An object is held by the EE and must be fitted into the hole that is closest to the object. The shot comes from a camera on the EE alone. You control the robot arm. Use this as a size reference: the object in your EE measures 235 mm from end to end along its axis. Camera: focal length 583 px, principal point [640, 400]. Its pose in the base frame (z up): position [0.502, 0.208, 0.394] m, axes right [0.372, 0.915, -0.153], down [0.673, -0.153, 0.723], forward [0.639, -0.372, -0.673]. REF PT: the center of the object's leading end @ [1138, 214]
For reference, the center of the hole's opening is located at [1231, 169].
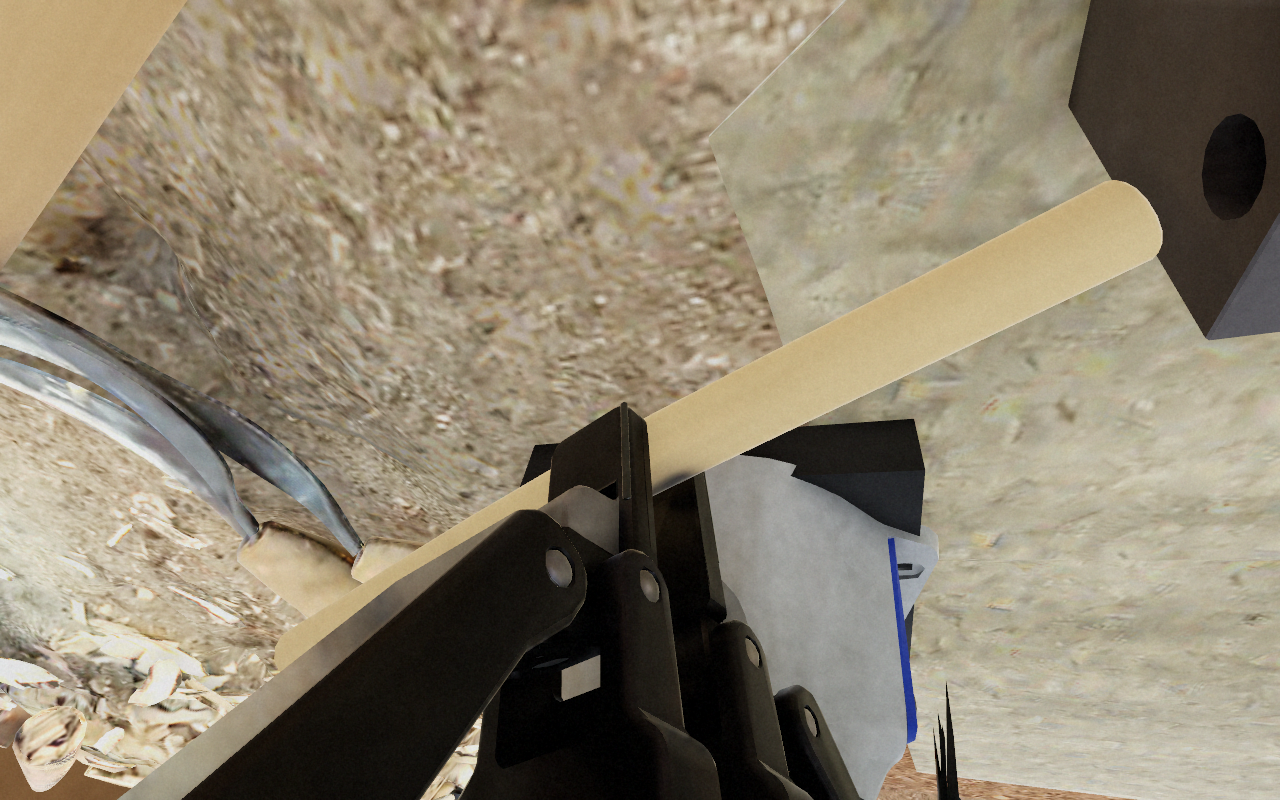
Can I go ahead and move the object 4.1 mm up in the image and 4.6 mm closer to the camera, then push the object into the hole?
No. That move goes the wrong way. Swing the object's rear end 22 degrees up in the image, pivoting on its leading end. Shift the object 4.1 mm up in the image and 4.6 mm farther from the camera. Then slide it straight in.
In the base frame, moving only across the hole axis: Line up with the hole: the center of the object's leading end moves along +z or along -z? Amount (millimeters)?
-z, 6.1 mm
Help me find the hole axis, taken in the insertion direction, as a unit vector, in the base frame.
[0.05, 1.00, 0.00]
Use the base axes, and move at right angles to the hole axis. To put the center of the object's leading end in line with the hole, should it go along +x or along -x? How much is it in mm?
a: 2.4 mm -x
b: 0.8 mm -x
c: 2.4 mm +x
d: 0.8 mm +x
b
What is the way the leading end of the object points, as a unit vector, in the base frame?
[-0.28, 0.94, -0.18]
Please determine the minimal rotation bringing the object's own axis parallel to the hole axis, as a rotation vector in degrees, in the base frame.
[11, -1, -19]
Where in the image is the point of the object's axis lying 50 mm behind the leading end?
[837, 371]
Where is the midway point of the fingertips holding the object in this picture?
[628, 457]
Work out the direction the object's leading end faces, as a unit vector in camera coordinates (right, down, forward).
[0.79, -0.46, -0.41]
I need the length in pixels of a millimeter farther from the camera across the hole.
4.2
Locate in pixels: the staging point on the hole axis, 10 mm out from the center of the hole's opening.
[1150, 185]
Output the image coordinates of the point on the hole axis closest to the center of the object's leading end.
[1123, 190]
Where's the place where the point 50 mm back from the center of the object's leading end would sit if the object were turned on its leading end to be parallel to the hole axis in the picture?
[804, 276]
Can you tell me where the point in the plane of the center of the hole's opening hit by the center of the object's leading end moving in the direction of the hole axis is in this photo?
[1251, 193]
